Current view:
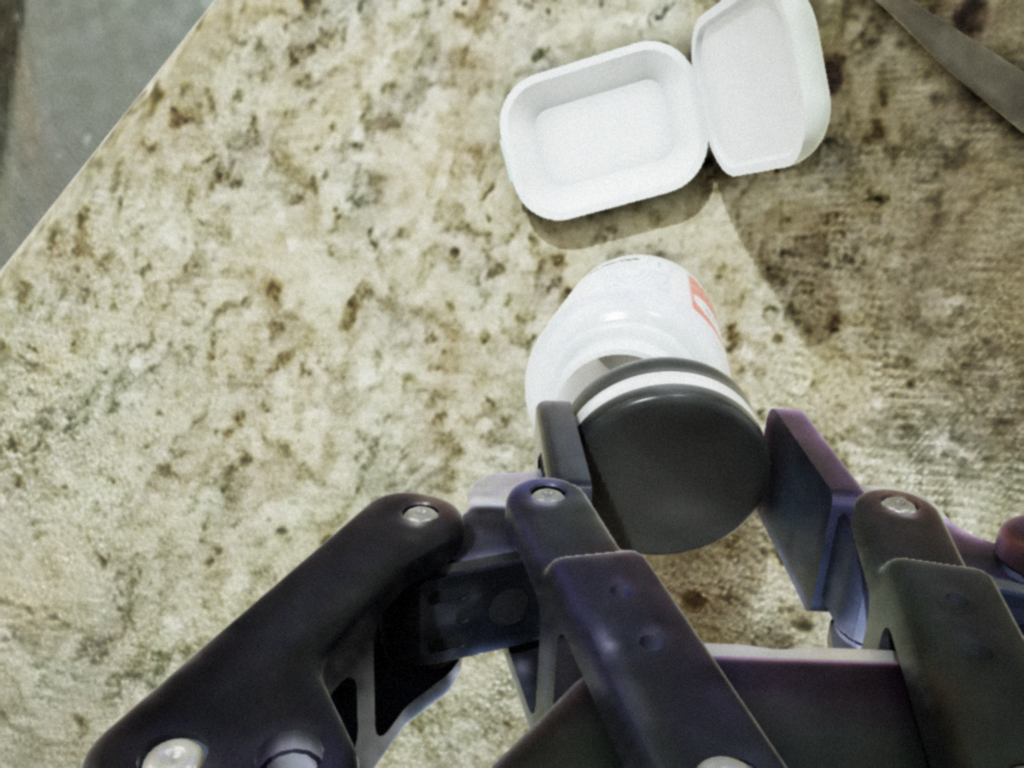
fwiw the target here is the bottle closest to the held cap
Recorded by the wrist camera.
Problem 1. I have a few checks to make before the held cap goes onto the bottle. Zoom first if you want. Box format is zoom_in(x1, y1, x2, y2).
zoom_in(450, 240, 810, 600)
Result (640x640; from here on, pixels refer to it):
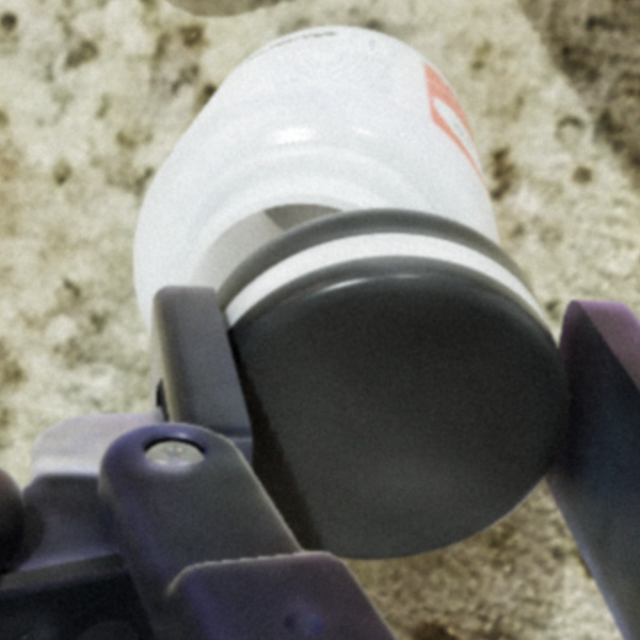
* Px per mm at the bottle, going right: 8.2
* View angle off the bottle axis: 17°
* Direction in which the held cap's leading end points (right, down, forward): [0.01, -0.54, 0.84]
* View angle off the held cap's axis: 37°
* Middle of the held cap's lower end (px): [368, 353]
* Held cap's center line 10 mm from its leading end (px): [379, 406]
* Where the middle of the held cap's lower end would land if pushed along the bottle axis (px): [369, 329]
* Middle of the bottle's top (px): [302, 320]
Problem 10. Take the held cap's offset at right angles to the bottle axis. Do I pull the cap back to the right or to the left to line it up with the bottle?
left
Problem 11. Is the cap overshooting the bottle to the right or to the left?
right
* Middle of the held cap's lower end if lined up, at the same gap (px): [297, 343]
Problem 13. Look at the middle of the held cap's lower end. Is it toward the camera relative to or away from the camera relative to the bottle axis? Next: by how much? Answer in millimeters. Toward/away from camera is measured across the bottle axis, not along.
0.1 mm away
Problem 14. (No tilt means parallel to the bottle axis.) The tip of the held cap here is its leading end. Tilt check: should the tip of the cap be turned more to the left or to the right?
right
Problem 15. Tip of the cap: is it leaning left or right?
Left.
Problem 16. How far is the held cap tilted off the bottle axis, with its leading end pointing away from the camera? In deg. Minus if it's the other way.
-17
